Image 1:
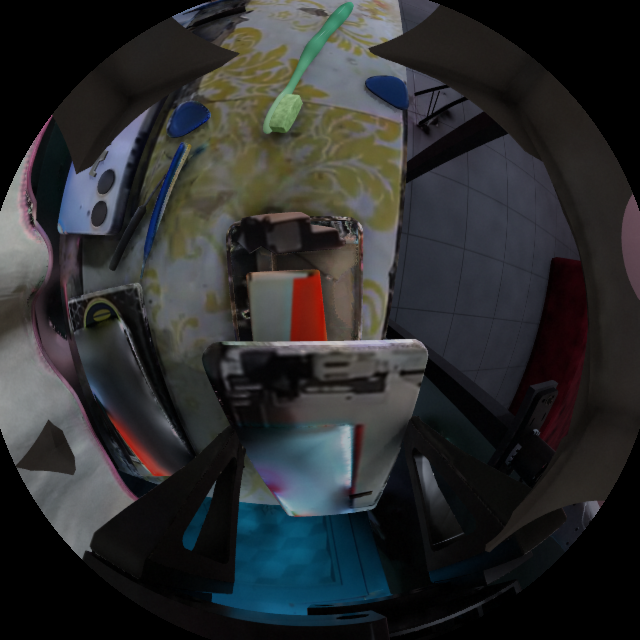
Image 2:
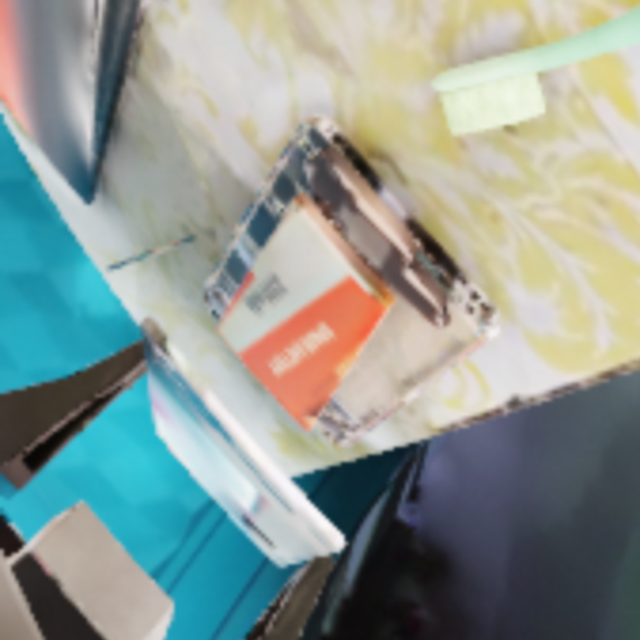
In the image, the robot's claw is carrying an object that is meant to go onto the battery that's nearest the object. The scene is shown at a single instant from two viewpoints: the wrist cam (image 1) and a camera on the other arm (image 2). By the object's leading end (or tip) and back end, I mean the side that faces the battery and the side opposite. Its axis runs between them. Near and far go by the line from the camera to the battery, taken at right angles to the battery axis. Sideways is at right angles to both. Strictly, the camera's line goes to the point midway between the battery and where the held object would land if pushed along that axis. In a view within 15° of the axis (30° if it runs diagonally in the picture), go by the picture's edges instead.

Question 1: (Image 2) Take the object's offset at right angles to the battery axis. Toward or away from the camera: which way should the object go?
Toward the camera
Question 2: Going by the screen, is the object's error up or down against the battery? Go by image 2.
The error is down on the screen.
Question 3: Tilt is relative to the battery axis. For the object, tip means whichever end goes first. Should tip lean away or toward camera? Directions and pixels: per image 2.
away
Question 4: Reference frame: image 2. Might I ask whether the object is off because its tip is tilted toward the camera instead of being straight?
Yes
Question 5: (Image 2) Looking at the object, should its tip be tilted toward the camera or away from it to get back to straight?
away
